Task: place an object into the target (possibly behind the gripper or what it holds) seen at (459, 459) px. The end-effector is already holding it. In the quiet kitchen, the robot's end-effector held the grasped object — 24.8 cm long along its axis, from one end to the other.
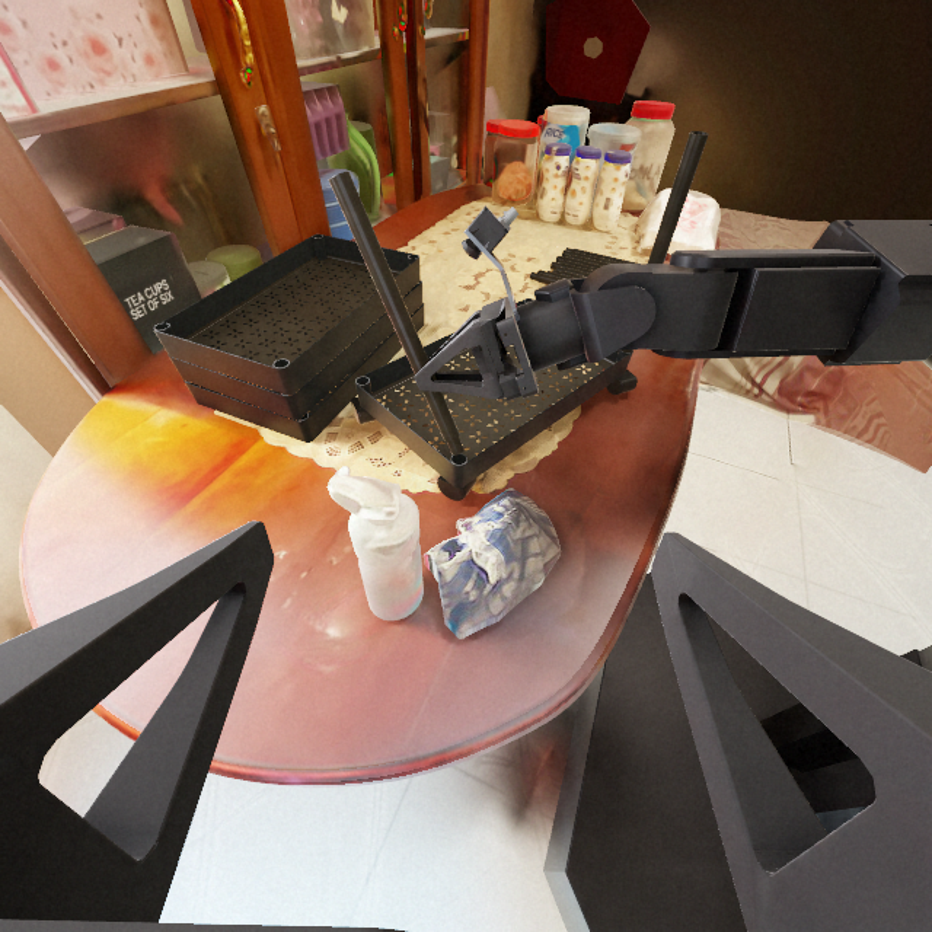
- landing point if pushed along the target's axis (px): [458, 454]
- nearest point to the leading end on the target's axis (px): [459, 456]

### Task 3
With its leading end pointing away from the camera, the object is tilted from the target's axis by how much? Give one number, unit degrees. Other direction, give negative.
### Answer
-19.1

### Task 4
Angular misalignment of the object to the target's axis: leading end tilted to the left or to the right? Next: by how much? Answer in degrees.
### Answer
right, 21.9°

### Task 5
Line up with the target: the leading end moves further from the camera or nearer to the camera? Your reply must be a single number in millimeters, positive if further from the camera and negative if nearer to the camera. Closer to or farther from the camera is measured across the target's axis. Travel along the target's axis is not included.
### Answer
-7.0

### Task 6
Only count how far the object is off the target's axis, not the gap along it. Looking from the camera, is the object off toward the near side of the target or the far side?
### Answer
Far side
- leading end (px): [458, 451]
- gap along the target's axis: 3.6 mm
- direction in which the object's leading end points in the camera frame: [0.35, 0.82, 0.45]
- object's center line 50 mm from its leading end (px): [439, 407]
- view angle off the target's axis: 43.0°
